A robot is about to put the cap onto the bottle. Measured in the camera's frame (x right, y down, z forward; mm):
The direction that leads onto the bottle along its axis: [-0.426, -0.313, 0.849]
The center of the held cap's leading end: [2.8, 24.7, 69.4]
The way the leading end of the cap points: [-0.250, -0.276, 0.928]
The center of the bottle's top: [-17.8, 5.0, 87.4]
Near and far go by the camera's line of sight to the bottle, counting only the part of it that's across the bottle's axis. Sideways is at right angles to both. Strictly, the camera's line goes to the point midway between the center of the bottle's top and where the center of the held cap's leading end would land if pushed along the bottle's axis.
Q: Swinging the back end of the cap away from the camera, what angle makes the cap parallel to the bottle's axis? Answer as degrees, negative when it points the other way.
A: 8.3
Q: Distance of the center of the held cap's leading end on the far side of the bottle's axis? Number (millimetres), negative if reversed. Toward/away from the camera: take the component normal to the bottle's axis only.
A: 15
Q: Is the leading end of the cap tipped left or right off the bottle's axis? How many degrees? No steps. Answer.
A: right, 7.6°
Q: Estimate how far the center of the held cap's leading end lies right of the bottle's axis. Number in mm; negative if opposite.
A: 2
